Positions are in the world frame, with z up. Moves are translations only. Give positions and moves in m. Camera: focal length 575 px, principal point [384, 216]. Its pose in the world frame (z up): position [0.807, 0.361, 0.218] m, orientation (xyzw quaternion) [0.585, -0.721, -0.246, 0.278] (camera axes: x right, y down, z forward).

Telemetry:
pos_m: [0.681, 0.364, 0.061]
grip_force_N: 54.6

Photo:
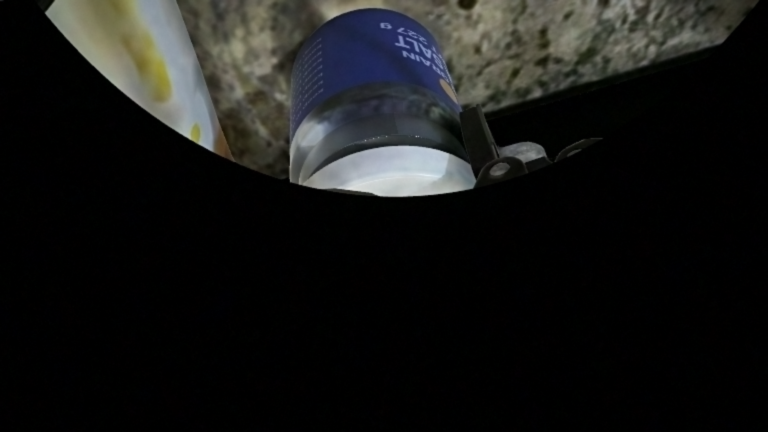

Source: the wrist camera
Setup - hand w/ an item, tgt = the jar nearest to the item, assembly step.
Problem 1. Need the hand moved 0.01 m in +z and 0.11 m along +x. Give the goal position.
[0.791, 0.364, 0.071]

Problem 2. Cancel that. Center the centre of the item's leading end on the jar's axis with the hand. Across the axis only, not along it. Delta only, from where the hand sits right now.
[0.001, 0.000, 0.000]
